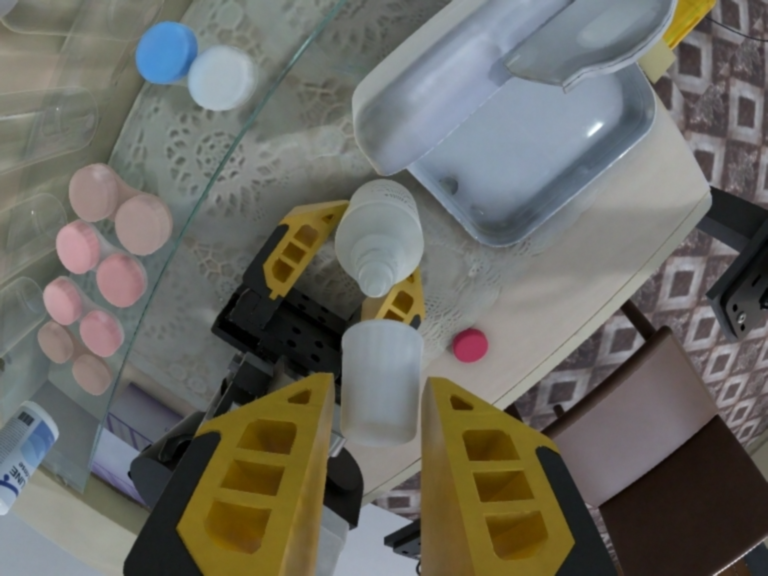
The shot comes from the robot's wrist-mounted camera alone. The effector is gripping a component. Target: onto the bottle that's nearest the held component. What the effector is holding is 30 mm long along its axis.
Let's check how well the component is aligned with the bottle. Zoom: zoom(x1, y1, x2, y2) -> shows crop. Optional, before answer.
zoom(300, 260, 490, 450)
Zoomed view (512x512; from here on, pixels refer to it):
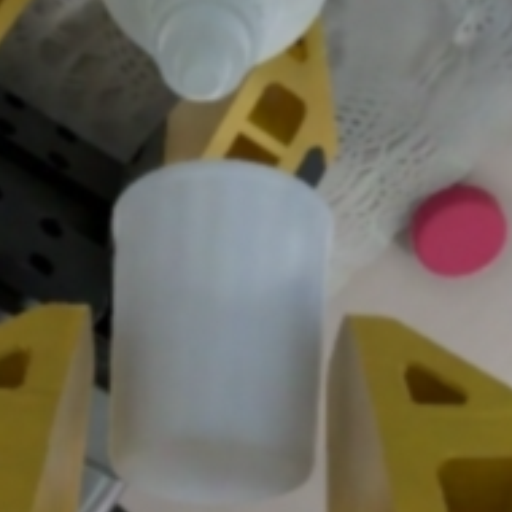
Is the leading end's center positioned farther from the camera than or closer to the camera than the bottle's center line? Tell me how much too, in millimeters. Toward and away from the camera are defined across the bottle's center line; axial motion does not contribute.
0 mm
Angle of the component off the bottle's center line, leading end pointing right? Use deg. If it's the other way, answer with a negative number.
0
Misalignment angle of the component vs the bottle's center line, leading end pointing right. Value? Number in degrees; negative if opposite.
0
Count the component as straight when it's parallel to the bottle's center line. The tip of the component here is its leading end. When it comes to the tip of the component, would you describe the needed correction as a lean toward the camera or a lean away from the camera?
Away
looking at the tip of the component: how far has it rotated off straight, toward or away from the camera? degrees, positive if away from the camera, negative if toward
-22°
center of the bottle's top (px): [200, 82]
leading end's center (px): [223, 223]
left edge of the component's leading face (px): [113, 216]
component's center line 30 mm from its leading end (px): [211, 474]
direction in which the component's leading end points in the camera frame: [0.04, -0.75, 0.66]
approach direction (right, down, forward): [0.01, -0.45, 0.90]
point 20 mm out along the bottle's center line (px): [195, 155]
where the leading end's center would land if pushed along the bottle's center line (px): [226, 86]
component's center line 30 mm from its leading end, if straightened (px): [218, 410]
